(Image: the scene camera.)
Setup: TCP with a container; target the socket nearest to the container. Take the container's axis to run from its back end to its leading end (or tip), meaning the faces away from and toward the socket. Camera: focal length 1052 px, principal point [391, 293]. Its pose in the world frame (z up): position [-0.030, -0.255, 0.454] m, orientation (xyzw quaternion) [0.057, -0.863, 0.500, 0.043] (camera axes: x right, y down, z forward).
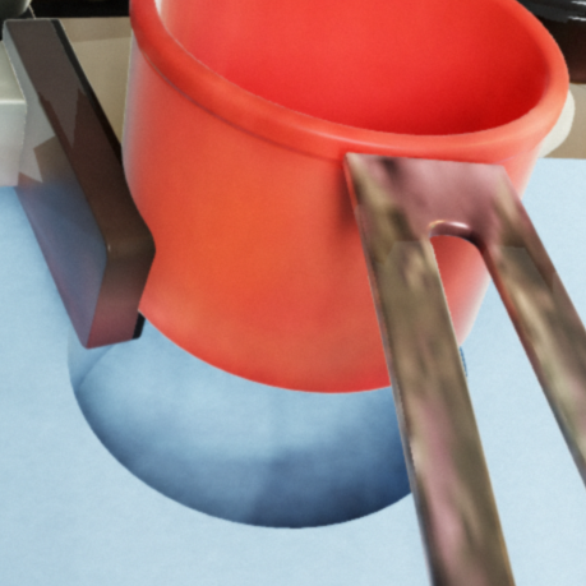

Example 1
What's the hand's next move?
Tilt the container's back end 6° closer to the camera, pivoting on its leading end. Move the container 8 mm closer to the camera. Then slide it straight in.

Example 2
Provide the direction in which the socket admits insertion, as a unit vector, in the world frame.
[0.13, -0.27, -0.95]

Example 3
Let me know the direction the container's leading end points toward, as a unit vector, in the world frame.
[0.12, -0.18, -0.98]

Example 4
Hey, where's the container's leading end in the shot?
[301, 260]

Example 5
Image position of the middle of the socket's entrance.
[276, 350]

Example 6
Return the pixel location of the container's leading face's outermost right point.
[477, 303]

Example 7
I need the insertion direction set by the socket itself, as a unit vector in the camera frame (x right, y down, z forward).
[-0.24, 0.67, 0.71]

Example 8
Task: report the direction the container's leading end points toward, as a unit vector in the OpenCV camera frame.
[-0.23, 0.74, 0.64]

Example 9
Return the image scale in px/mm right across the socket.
7.4

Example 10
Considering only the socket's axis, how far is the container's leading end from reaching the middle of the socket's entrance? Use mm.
10 mm

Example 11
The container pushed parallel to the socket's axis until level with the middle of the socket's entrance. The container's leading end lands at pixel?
[289, 309]

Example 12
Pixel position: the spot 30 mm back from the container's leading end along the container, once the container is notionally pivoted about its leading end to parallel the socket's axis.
[347, 80]

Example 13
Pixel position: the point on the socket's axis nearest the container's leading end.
[288, 302]
